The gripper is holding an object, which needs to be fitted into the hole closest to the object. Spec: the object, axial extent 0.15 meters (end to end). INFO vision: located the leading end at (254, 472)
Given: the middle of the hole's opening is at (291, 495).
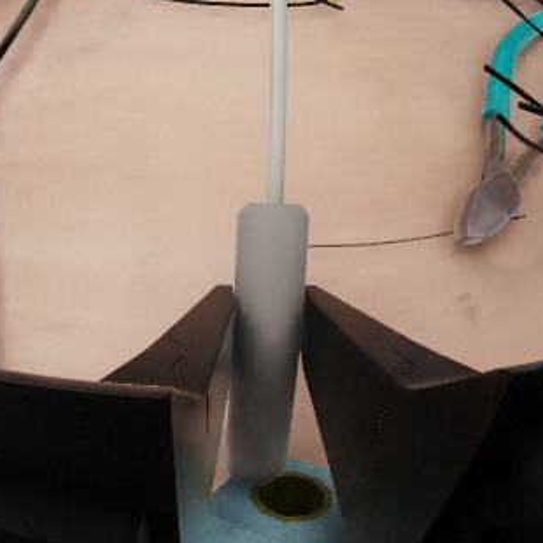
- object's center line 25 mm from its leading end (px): (262, 396)
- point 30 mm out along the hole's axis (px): (307, 397)
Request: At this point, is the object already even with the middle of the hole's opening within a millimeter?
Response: yes
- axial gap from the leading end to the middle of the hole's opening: 0.4 mm
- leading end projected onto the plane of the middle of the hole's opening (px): (254, 473)
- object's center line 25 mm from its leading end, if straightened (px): (263, 395)
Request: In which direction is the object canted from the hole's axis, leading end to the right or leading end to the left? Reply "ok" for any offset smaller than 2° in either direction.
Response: ok
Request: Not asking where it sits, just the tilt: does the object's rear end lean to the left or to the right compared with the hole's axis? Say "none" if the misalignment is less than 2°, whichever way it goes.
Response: none
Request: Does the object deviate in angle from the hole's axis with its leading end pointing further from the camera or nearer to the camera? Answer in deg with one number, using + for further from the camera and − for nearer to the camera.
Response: 1
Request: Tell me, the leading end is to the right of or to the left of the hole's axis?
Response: left
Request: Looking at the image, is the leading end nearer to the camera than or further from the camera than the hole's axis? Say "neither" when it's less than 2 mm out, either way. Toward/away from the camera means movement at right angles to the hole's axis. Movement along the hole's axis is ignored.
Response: further
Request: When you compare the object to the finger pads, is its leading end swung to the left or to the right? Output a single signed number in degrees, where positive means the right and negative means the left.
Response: -1
